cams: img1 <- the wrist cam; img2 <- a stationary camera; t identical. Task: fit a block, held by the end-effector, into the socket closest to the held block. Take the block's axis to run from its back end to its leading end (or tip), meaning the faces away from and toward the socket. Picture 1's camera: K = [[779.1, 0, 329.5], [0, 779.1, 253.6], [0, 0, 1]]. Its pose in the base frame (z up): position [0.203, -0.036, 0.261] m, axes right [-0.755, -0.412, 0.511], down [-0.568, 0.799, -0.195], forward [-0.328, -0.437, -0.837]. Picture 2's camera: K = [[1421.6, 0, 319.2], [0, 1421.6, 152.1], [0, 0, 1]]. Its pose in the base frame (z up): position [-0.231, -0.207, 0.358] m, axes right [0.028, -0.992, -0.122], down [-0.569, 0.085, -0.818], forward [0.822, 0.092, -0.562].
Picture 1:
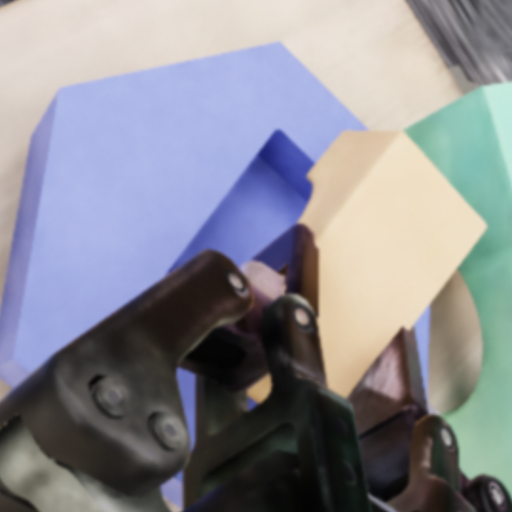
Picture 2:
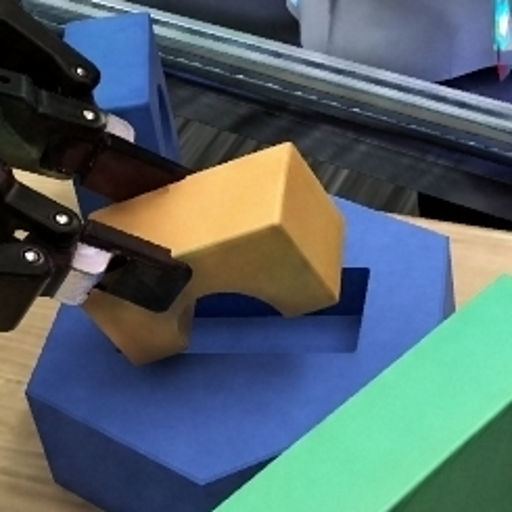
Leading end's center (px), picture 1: (307, 265)
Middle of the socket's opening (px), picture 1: (260, 261)
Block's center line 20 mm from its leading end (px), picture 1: (333, 276)
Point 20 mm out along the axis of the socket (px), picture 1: (290, 248)
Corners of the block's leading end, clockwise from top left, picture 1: (342, 128), (422, 209), (272, 400), (178, 328)
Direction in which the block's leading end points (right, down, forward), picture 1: [-0.40, -0.14, 0.91]
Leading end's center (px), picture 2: (241, 294)
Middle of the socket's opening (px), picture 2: (245, 309)
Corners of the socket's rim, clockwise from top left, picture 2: (143, 270), (370, 267), (357, 352), (114, 353)
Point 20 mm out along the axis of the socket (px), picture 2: (236, 264)
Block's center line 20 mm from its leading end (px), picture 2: (210, 255)
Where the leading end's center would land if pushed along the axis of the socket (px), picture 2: (247, 327)
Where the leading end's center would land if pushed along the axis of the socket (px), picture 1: (285, 273)
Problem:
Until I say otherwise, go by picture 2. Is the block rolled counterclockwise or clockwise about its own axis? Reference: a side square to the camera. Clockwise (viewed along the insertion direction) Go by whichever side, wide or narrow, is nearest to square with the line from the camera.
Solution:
Clockwise
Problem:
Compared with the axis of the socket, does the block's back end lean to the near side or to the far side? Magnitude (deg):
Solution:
0.8° to the near side
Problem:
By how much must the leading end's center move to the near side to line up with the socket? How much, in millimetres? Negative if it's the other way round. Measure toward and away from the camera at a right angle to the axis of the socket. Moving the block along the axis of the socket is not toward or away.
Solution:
-9
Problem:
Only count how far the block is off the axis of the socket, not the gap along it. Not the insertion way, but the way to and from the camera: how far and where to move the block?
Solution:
9 mm farther from the camera
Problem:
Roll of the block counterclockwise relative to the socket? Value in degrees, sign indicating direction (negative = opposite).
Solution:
2.2
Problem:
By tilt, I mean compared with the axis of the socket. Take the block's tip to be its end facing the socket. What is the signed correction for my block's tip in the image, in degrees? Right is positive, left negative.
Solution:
-21.0°
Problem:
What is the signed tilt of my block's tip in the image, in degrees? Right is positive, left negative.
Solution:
21.0°
